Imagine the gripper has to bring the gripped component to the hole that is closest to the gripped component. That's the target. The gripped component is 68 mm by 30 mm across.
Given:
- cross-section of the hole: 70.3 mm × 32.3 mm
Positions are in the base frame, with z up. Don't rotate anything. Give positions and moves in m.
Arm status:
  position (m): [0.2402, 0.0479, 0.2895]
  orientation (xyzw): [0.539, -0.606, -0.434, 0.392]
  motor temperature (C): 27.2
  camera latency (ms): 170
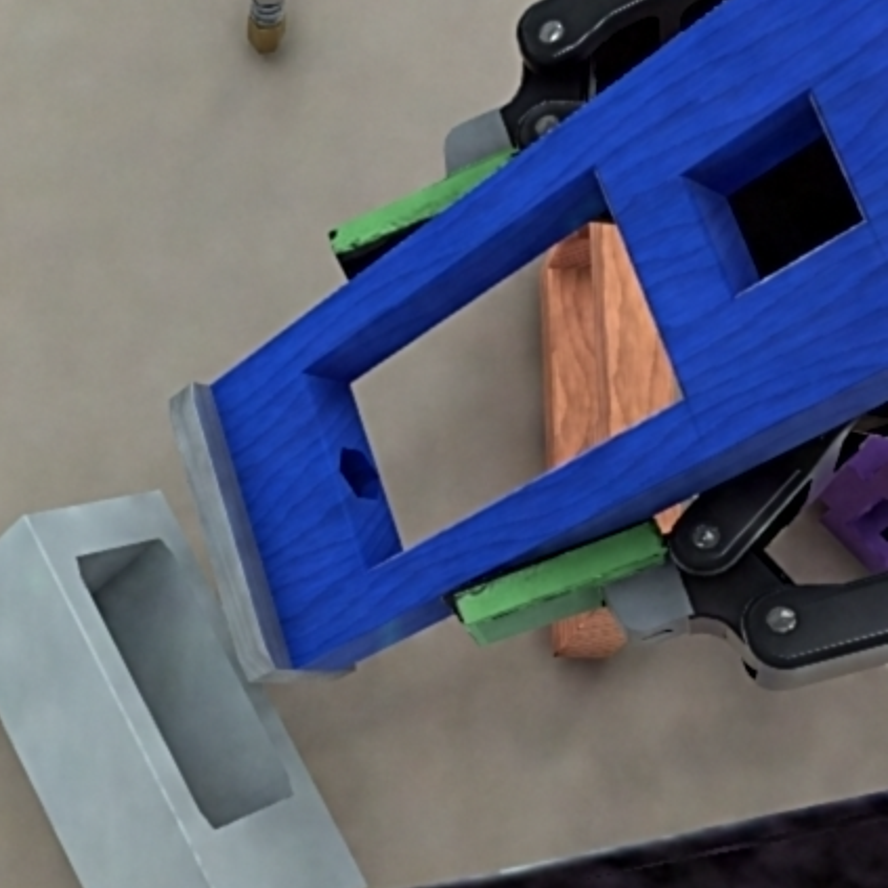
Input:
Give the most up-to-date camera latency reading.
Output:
170 ms
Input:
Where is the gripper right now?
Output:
[0.2402, 0.0479, 0.2895]
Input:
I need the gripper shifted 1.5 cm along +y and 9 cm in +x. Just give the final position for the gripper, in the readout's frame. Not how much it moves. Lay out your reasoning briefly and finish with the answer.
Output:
Now at [0.2402, 0.0479, 0.2895]
Move by [0.0900, 0.0150, 0.0000]
x: 0.2402 + 0.0900 = 0.3302
y: 0.0479 + 0.0150 = 0.0629
z: 0.2895 + 0.0000 = 0.2895
Final answer: [0.3302, 0.0629, 0.2895]
